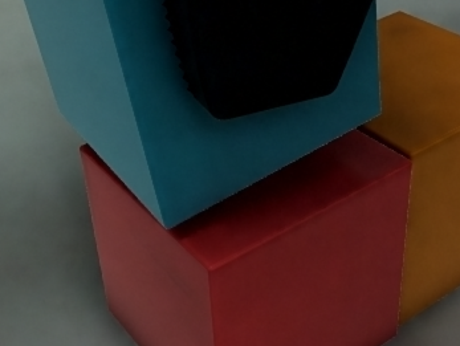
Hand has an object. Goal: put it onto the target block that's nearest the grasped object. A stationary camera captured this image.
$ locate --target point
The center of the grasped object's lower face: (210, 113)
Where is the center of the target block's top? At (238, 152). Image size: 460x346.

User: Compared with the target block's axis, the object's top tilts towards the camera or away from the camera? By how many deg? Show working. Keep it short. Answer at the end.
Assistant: Lower end at (210, 113)
10 mm back along its center line: (200, 64)
If it were straight, that would be at (206, 61)
The difference has a component of 1.6 px towards the camera
At about 2.88 px/mm, that's 1.6 / 2.88 = 0.6 mm
Its top leans asin(0.6 / 10) = 3° that way, so its lower end points away from the camera
Final answer: Towards, 3 deg

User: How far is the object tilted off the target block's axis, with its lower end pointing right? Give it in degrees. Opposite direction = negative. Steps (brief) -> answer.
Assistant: Lower end at (210, 113)
10 mm back along its center line: (200, 64)
If it were straight, that would be at (206, 61)
The difference has a component of 6.2 px left
At about 6.14 px/mm, that's 6.2 / 6.14 = 1.0 mm
Its top leans asin(1.0 / 10) = 6° that way, so its lower end points right
Final answer: 6

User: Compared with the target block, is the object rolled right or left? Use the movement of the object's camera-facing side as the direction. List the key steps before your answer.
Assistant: Across its lower end, its midline runs from (106, 165) to (304, 67)
Matched to the target block, that would run from (110, 169) to (299, 64)
So it's rolled about 4° left
Final answer: Left

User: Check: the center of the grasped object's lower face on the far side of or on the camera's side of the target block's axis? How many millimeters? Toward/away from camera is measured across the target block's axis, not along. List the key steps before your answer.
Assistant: Lower end at (210, 113), target block at (238, 152)
Gap along the axis ≈ 4.9 mm
Pushed straight on, it lands at (212, 138)
Its miss has a component of 16.2 px away from the camera
Scale that way ≈ 3.3 px/mm
Offset = 16.2 / 3.3 = 4.9 mm
Final answer: Far side, 4.9 mm
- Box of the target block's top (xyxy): [75, 70, 416, 271]
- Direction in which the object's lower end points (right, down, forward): [0.18, 0.82, 0.55]
